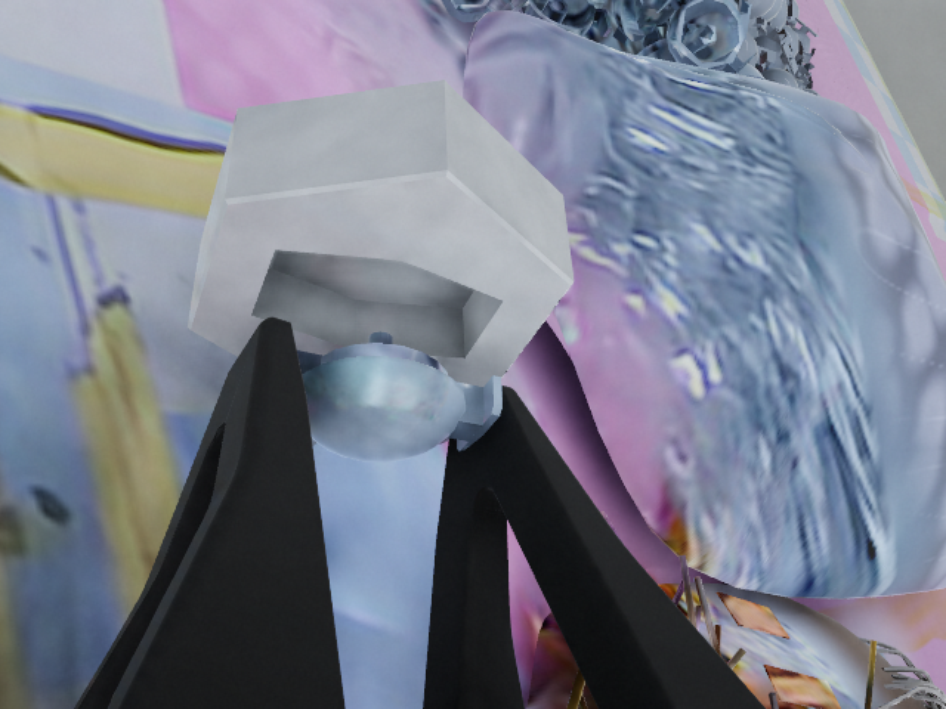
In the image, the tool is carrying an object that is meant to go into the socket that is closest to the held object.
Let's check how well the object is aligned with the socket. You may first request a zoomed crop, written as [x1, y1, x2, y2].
[160, 210, 580, 630]
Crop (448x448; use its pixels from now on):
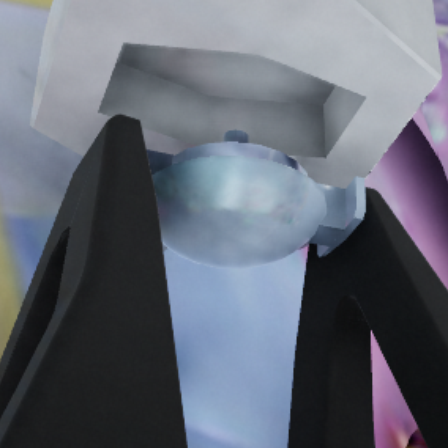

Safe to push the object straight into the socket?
Not yet. Swing the object's rear end 3 degrees to the near side, pivoting on its leading end. Move the object 0.0016 m to the near side. Then guide it straight in.

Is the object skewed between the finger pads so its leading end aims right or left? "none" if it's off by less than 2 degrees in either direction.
none

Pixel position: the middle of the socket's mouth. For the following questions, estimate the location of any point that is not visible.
[232, 104]

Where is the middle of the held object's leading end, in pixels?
[236, 136]

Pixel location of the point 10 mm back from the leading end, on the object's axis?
[233, 199]

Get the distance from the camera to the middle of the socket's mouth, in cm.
15.1 cm

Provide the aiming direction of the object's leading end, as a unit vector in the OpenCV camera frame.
[-0.01, -0.84, 0.54]

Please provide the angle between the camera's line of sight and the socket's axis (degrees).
52

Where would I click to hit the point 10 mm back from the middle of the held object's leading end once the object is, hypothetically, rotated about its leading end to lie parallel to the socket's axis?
[234, 197]

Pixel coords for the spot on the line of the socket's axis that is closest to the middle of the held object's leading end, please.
[231, 130]

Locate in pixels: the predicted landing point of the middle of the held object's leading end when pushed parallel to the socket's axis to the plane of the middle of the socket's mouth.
[236, 111]

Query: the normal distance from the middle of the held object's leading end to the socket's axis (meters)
0.0017
